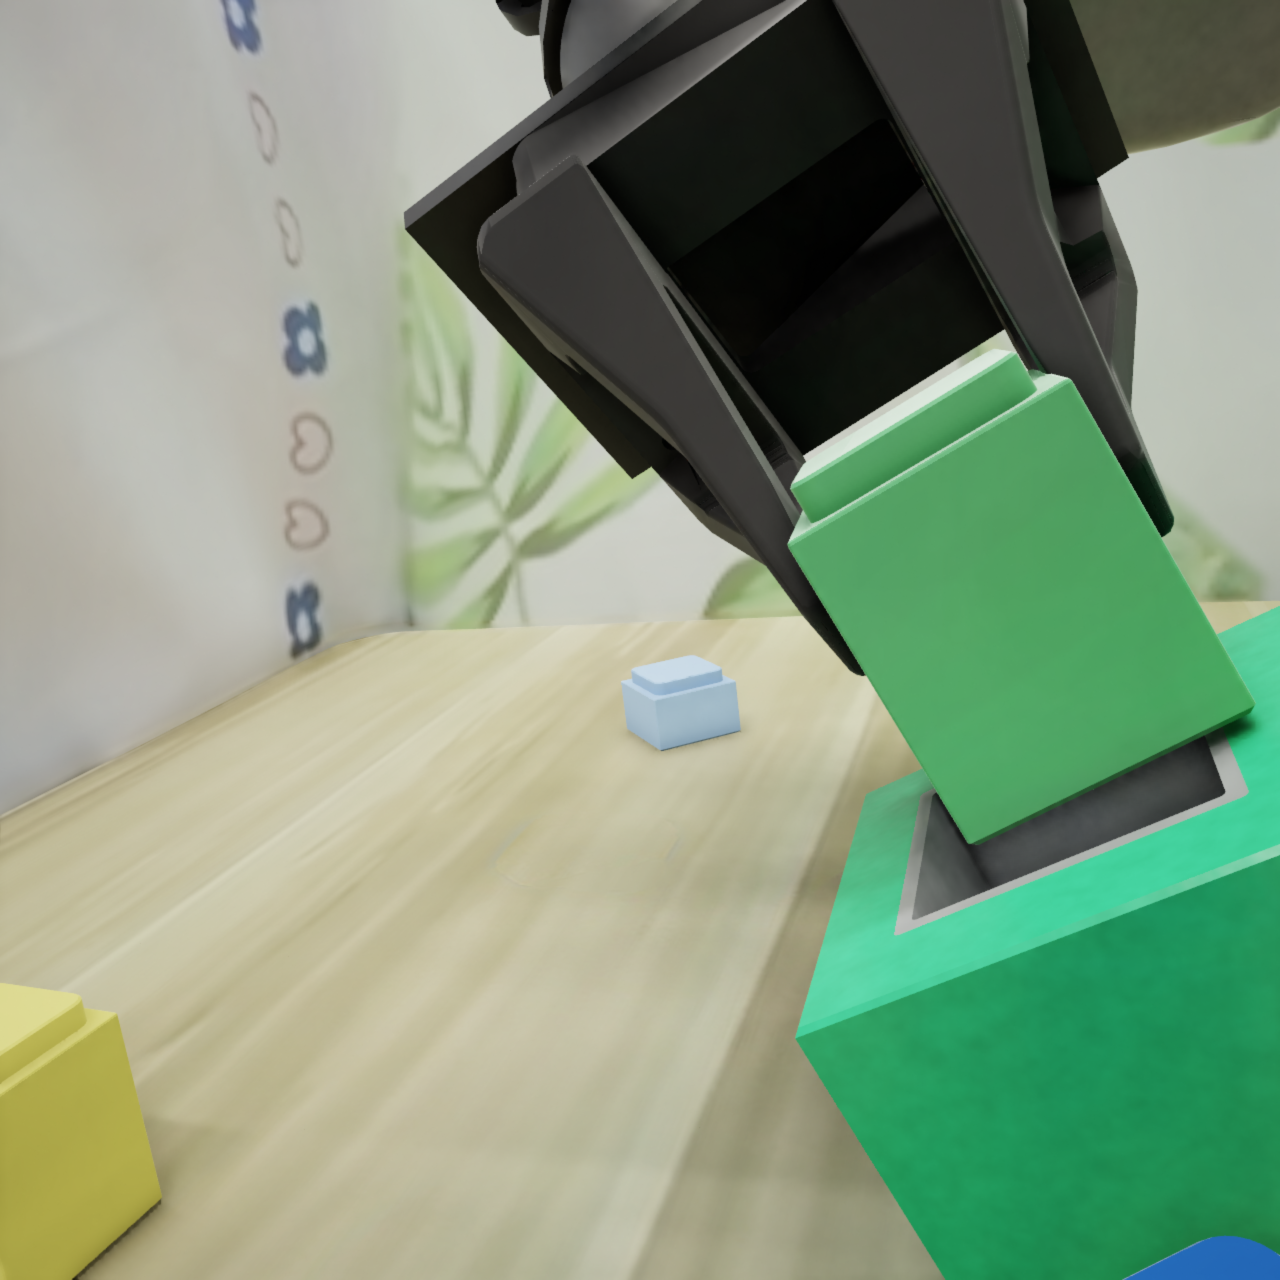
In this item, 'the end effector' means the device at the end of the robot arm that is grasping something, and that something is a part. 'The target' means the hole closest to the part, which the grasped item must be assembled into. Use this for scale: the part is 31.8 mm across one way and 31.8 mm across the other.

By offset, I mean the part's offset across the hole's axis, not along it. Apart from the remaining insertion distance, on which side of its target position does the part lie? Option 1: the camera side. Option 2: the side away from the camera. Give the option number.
2
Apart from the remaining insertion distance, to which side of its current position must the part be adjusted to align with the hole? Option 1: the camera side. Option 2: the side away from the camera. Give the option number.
1
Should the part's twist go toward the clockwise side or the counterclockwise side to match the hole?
clockwise
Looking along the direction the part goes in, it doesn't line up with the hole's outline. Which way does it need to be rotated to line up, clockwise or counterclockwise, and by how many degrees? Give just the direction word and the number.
clockwise 6.5
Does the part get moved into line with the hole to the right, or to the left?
left
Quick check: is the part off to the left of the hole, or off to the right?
It's off to the right.
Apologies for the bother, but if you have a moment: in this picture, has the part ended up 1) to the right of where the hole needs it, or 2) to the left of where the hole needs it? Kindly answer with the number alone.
1
